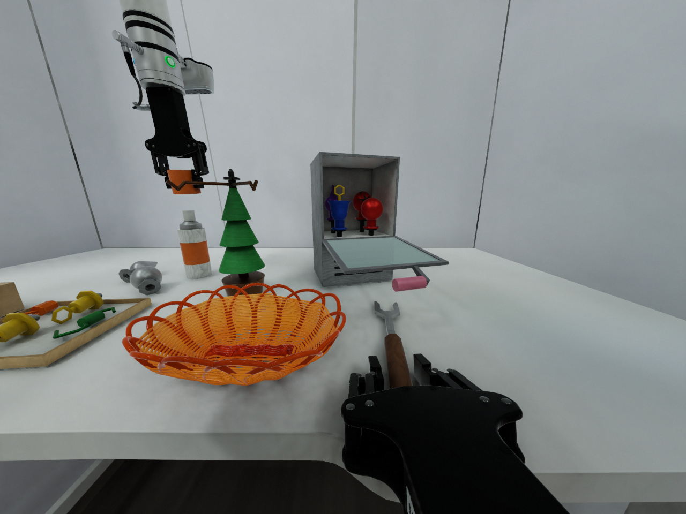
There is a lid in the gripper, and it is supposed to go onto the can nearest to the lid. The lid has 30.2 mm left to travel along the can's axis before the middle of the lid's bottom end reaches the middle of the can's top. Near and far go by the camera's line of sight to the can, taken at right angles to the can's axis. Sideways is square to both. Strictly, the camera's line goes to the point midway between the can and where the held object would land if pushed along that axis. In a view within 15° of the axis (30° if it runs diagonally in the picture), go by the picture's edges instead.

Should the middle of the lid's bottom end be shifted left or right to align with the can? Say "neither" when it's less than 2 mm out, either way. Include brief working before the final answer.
Bottom at (187, 193), can at (188, 210)
Gap along the axis ≈ 30.2 mm
Pushed straight on, it lands at (190, 210)
Its miss has a component of 2.4 px right
Scale that way ≈ 0.65 px/mm
Offset = 2.4 / 0.65 = 3.7 mm
Answer: left
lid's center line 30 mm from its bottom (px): (183, 176)
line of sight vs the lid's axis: 87 deg
